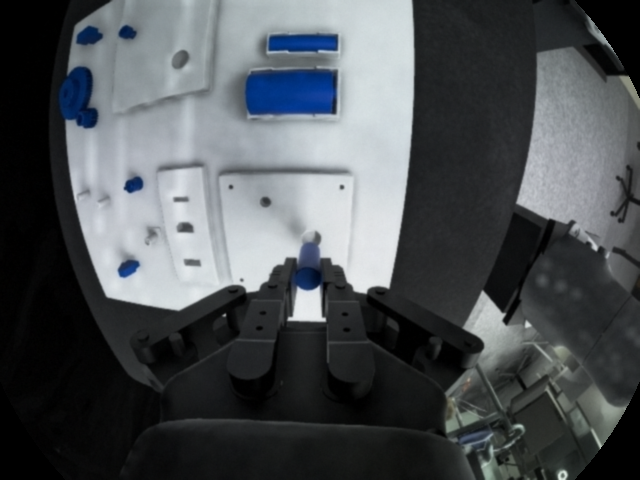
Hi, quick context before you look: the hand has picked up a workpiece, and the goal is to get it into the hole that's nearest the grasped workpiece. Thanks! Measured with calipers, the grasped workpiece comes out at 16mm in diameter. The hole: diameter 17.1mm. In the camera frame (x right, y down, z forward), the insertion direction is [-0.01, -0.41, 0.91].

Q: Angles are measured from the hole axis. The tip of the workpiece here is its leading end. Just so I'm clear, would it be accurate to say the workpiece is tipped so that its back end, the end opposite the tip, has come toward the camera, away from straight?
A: Yes
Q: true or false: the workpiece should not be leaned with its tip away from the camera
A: true
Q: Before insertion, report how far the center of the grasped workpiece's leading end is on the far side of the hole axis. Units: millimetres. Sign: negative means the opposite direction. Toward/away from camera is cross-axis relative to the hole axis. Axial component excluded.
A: 3.3
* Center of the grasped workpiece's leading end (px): [310, 251]
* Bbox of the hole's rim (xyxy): [300, 229, 321, 248]
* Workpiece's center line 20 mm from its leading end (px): [309, 261]
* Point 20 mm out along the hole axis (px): [310, 249]
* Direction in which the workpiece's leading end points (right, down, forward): [-0.01, -0.30, 0.95]
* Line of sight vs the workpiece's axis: 20.3°
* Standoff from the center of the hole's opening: 17.1 mm
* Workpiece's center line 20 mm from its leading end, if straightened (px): [309, 264]
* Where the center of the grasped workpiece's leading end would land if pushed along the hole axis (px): [310, 242]
